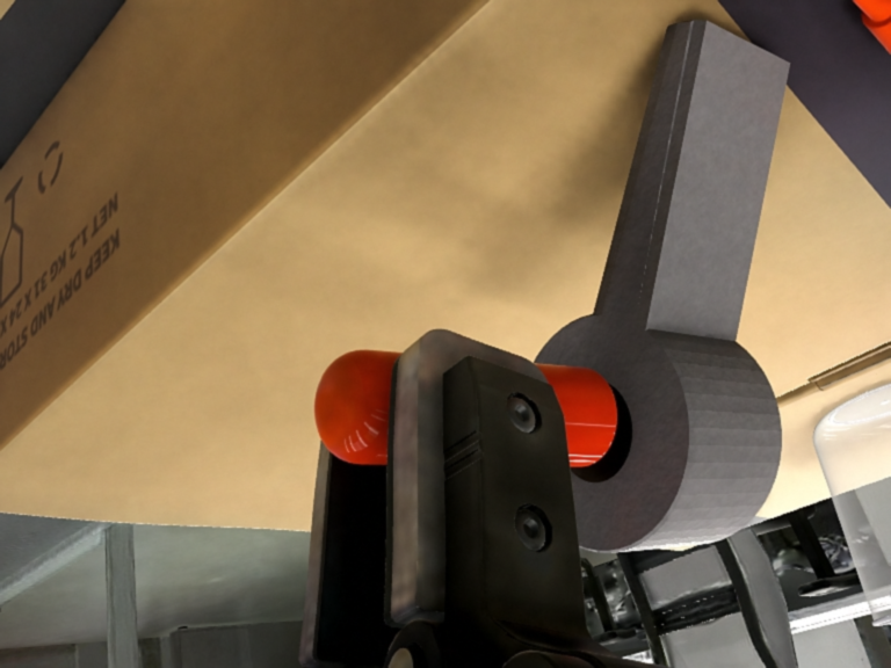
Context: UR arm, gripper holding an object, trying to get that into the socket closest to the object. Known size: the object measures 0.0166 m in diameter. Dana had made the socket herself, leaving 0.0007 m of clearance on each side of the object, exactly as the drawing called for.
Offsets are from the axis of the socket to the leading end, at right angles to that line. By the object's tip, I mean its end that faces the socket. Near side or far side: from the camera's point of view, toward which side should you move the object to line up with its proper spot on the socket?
Far side
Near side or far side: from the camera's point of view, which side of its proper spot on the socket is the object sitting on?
Near side
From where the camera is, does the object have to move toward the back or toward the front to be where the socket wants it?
back
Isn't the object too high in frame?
Yes
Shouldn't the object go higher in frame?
No
